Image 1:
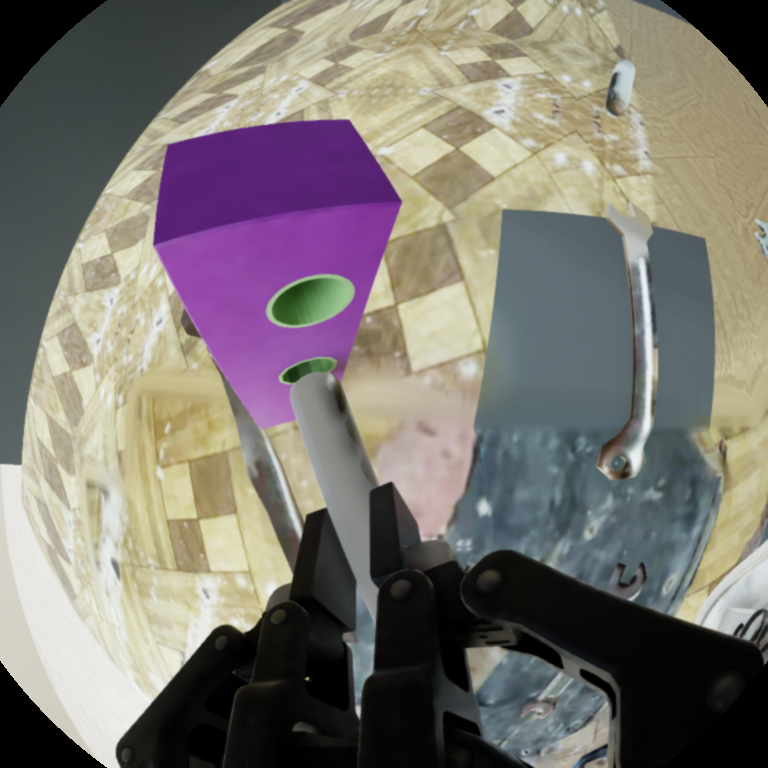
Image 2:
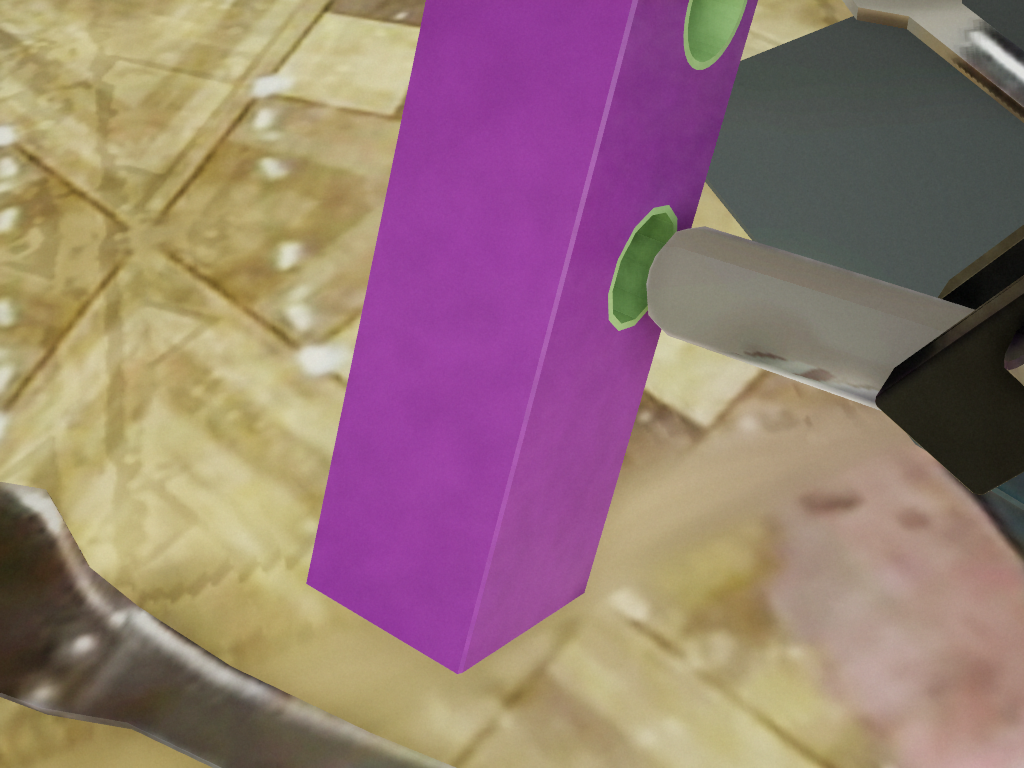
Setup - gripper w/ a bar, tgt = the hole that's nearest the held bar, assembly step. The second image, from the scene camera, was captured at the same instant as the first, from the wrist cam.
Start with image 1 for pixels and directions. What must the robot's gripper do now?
Swing the bar's back end 3 degrees to the far side, pivoting on its leading end. Then push it straight in.
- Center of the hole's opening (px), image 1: (308, 371)
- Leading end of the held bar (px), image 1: (310, 376)
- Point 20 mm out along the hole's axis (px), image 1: (323, 421)
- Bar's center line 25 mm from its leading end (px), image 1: (331, 439)
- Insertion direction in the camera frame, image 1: [-0.34, -0.91, 0.24]
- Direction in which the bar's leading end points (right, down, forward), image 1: [-0.36, -0.89, 0.28]
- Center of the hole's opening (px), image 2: (643, 268)
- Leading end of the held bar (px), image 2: (656, 270)
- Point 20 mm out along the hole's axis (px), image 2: (744, 309)
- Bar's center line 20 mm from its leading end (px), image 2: (760, 306)
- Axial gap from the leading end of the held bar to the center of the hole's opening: 2.3 mm
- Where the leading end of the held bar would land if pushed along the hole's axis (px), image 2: (645, 265)
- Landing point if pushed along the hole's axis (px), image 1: (308, 370)
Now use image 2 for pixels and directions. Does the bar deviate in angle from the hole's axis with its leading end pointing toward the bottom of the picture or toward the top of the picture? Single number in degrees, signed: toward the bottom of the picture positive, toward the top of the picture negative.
+3
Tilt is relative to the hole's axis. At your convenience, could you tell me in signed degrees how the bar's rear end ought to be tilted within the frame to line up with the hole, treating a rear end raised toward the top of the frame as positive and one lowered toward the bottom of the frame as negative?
-3°
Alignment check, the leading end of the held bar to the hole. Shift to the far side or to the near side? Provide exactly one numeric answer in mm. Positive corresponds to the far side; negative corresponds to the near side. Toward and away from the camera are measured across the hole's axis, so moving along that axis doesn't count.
-0.1
